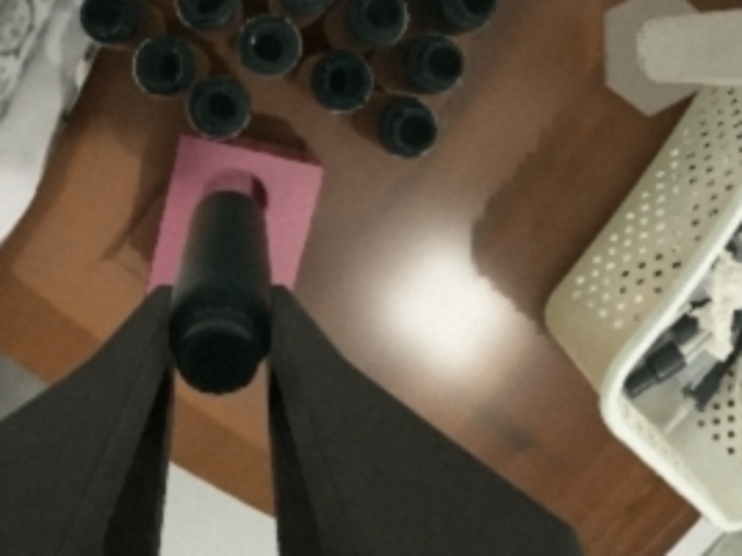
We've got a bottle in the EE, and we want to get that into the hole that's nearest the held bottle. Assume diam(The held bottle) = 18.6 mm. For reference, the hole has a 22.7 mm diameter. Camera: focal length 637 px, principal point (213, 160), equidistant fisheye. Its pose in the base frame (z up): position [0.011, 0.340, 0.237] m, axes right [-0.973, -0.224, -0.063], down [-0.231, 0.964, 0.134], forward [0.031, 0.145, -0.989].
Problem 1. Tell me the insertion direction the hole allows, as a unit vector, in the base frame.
[0.00, 0.00, -1.00]
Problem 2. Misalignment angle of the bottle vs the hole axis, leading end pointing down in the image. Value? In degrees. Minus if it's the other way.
-6
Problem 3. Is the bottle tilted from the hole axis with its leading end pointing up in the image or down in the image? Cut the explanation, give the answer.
up
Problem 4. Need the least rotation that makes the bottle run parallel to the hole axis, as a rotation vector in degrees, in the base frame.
[5, 2, 0]
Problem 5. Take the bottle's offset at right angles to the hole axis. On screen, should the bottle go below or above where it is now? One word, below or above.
below
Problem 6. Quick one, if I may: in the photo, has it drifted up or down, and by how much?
Up, 5 mm
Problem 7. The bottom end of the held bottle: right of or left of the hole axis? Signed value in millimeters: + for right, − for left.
0
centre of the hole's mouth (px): (233, 202)
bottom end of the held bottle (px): (227, 225)
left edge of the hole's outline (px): (198, 202)
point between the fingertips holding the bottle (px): (221, 310)
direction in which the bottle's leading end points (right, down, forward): [0.05, -0.23, 0.97]
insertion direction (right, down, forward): [0.06, -0.13, 0.99]
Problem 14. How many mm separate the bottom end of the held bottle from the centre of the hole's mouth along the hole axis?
Hard to tell from nearly end-on: roughly 49 to 71 mm. A look from the side would help.
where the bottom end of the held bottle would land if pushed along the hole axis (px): (234, 187)
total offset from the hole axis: 5 mm
